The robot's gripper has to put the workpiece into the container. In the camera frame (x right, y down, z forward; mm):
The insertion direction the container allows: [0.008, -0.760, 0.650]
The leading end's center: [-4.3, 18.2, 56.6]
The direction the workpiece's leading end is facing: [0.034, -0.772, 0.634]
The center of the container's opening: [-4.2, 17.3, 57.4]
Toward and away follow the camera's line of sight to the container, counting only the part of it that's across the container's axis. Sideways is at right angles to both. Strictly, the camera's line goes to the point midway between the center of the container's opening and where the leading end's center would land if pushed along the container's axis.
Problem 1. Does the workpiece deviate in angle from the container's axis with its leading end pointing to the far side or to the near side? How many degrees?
1 degree to the near side

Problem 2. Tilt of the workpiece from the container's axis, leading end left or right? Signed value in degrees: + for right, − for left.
1

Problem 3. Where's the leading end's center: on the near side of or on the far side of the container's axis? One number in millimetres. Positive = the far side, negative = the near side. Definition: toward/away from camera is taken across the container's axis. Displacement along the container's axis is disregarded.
0.0
